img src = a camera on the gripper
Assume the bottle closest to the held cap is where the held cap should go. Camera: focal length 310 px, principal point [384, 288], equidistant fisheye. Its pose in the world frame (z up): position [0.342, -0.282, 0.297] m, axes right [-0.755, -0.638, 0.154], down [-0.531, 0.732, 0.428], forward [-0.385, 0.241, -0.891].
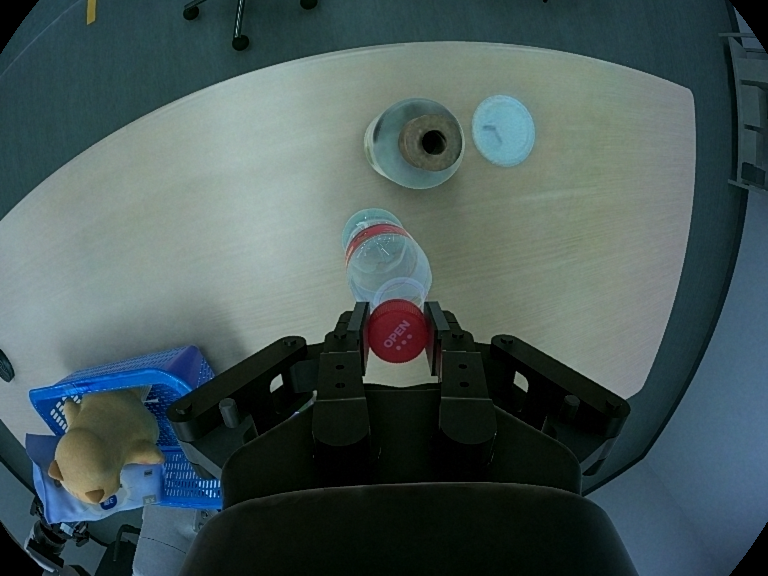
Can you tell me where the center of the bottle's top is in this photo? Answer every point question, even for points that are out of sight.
[401, 303]
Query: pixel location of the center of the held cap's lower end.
[397, 325]
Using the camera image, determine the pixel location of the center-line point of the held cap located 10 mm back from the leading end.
[397, 334]
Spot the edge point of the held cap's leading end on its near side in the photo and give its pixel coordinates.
[387, 300]
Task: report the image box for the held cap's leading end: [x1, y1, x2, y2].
[368, 298, 425, 350]
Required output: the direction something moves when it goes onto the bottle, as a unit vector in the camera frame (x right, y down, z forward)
[-0.15, -0.43, 0.89]
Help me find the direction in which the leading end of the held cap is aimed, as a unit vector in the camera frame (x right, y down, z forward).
[0.02, -0.29, 0.96]
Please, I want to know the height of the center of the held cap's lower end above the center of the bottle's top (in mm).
22.7
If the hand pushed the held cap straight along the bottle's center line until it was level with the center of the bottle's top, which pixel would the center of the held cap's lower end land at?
[389, 304]
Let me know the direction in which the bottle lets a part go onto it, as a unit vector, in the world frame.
[0.00, 0.00, -1.00]
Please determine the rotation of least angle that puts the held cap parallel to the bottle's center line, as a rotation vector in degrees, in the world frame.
[0, -13, 0]
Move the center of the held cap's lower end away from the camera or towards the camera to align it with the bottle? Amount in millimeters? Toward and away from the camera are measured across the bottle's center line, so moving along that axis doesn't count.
2.3 mm away
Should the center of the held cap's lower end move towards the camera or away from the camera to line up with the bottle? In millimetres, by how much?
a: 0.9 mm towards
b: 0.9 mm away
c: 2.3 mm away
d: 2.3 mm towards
c
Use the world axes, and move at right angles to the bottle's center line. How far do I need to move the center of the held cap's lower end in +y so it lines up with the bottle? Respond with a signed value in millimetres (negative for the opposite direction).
-4.4
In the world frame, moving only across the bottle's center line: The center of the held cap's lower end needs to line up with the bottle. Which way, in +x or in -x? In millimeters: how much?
5.2 mm -x
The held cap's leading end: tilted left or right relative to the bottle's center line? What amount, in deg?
7° right
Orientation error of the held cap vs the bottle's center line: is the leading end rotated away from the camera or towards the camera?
away
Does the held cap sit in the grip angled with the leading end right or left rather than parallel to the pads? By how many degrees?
0°
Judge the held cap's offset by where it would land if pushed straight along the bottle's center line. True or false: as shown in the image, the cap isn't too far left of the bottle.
False
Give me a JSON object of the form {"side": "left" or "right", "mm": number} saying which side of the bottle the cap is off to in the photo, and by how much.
{"side": "left", "mm": 6.4}
